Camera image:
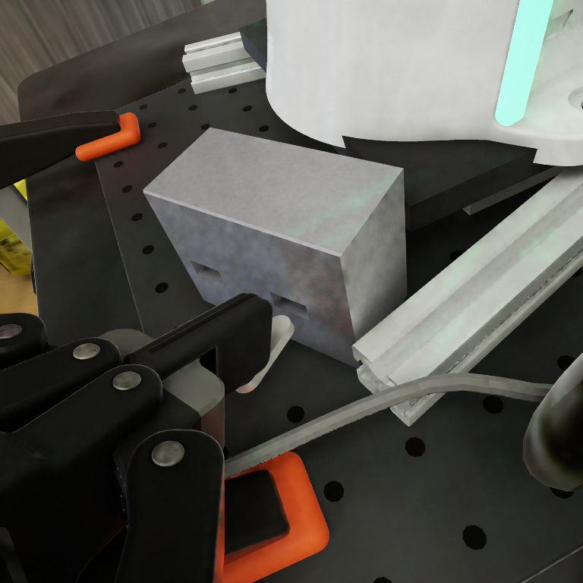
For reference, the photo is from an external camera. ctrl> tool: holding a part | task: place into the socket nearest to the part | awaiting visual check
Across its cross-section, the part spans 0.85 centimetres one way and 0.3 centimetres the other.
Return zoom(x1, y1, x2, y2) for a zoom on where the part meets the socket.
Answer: zoom(240, 270, 350, 380)
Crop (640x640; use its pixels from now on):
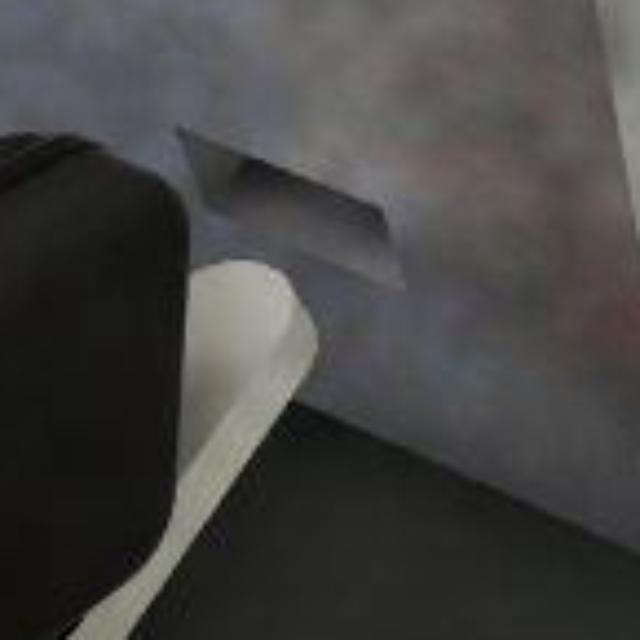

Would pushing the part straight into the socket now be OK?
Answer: Not yet. Tilt the part's tail end 2.8° away from the camera, pivoting on its leading end. Twist it 14.7° clockwise, as seen from its tail end. Shift the part 1.6 mm away from the camera. Then push it straight in.

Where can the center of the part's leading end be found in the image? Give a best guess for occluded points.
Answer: (269, 283)

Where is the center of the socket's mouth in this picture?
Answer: (290, 209)

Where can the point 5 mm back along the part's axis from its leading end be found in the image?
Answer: (216, 357)

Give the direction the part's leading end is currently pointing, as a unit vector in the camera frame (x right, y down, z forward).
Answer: [0.52, -0.71, 0.49]

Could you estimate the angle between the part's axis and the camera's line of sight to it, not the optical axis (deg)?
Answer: 64.0°

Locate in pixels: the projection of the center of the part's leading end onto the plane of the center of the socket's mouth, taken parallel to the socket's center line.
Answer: (319, 213)

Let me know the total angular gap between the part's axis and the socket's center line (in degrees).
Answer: 2.8°
